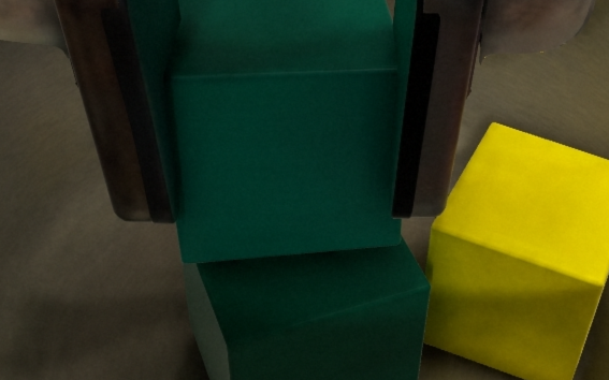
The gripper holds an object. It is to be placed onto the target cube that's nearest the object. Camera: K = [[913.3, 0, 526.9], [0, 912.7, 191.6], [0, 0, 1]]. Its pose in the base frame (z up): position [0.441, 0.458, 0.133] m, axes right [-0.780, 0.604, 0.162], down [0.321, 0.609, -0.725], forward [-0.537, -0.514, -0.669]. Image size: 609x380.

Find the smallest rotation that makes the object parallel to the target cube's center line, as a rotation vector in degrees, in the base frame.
[-5, 1, 0]
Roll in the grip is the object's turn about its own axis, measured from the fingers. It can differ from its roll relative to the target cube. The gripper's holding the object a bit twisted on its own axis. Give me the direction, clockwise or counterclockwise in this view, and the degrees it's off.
Counterclockwise, 7°
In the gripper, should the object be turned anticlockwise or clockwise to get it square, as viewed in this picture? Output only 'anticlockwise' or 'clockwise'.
clockwise
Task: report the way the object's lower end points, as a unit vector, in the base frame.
[0.02, 0.09, -1.00]
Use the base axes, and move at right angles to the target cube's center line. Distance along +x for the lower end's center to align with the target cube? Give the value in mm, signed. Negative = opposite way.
2
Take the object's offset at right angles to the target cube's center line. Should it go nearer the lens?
Yes
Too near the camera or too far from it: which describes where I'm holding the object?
Too far from it.
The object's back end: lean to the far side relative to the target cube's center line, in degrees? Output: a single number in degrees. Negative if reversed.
5
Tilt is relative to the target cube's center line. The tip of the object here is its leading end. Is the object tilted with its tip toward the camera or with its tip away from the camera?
It's tilted 5° with its tip toward the camera.
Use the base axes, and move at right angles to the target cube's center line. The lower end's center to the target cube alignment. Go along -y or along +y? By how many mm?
7 mm +y
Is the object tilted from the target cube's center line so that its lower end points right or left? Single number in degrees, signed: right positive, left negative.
1
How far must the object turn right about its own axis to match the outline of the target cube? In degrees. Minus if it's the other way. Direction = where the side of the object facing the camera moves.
14
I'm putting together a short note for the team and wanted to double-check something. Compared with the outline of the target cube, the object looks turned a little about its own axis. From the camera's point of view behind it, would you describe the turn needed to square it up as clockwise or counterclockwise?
Counterclockwise
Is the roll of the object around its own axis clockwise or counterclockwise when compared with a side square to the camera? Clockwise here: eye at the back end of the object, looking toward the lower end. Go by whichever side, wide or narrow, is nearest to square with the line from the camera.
counterclockwise
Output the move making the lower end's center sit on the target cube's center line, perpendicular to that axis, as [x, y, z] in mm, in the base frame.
[1.7, 7.4, 0.0]
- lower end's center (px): [287, 191]
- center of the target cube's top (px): [300, 241]
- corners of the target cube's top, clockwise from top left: [171, 198], [359, 157], [434, 286], [226, 347]
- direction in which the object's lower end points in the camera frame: [-0.12, 0.79, 0.61]
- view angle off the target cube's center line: 43 degrees
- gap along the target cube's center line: 3 mm
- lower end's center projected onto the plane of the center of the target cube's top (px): [287, 206]
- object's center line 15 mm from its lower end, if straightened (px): [286, 112]
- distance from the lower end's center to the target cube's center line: 8 mm
